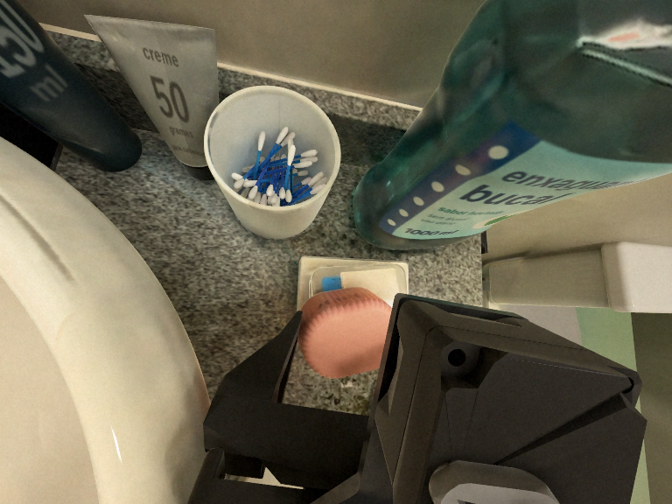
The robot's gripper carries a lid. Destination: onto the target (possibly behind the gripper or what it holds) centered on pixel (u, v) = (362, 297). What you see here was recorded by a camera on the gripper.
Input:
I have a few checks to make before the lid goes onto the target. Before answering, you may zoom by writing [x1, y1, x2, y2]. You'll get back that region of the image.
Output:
[160, 180, 450, 470]
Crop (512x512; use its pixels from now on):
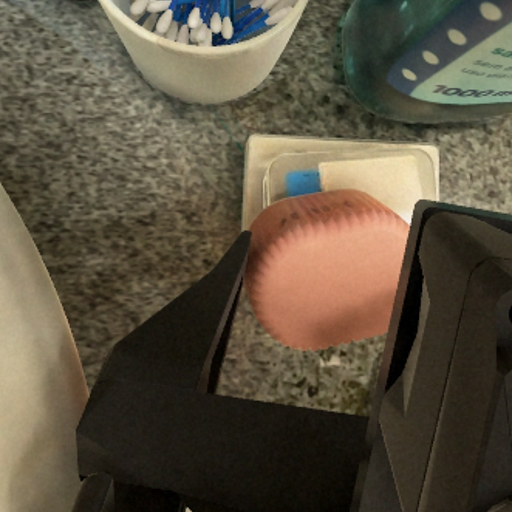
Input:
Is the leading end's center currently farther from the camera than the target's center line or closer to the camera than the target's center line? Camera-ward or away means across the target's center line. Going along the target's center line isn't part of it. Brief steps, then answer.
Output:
Leading end at (319, 249), target at (358, 207)
Gap along the axis ≈ 4.0 mm
Pushed straight on, it lands at (317, 249)
Its miss has a component of 33.7 px closer to the camera
Scale that way ≈ 2.23 px/mm
Offset = 33.7 / 2.23 = 15.1 mm
Answer: Closer
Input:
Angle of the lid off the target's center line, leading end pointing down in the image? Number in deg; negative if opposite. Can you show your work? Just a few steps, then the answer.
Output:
Leading end at (319, 249)
30 mm back along its center line: (339, 271)
If it were straight, that would be at (337, 257)
The difference has a component of 13.2 px down in the image
At about 2.89 px/mm, that's 13.2 / 2.89 = 4.6 mm
Its back end leans asin(4.6 / 30) = 9° that way, so its leading end points up in the image
Answer: -9
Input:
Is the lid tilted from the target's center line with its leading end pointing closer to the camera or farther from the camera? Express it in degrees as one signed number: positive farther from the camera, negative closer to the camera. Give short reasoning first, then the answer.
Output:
Leading end at (319, 249)
30 mm back along its center line: (339, 271)
If it were straight, that would be at (337, 257)
The difference has a component of 4.1 px farther from the camera
At about 2.7 px/mm, that's 4.1 / 2.7 = 1.5 mm
Its back end leans asin(1.5 / 30) = 3° that way, so its leading end points closer to the camera
Answer: -3
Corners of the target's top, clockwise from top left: (269, 152), (434, 147), (444, 260), (273, 274)
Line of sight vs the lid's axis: 20 degrees
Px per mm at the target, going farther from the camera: 2.2
